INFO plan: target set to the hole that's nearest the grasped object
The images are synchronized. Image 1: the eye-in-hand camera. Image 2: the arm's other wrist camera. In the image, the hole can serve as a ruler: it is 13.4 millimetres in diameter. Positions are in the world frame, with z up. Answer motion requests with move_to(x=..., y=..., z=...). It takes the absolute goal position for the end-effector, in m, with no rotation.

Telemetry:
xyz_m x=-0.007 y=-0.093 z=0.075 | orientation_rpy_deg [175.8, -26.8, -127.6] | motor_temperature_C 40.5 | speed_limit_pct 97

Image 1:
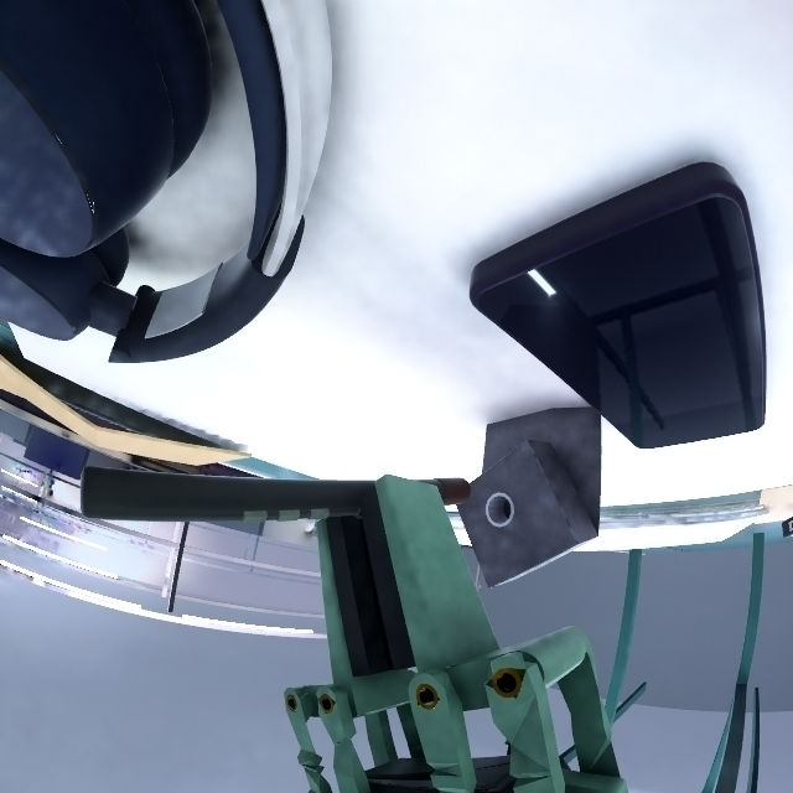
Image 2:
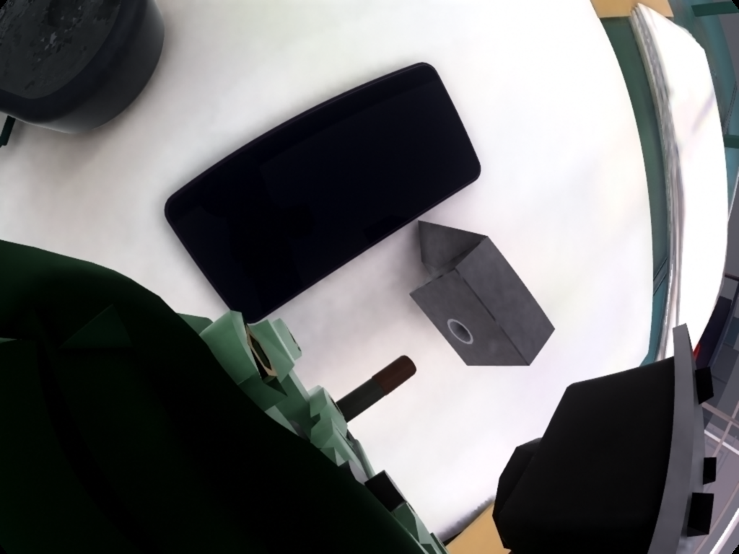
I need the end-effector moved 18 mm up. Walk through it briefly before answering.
Now at x=-0.007 y=-0.093 z=0.075
Move by x=0.000 y=0.000 z=0.018
x: -0.007 + 0.000 = -0.007
y: -0.093 + 0.000 = -0.093
z: 0.075 + 0.018 = 0.093
Answer: move_to(x=-0.007, y=-0.093, z=0.093)
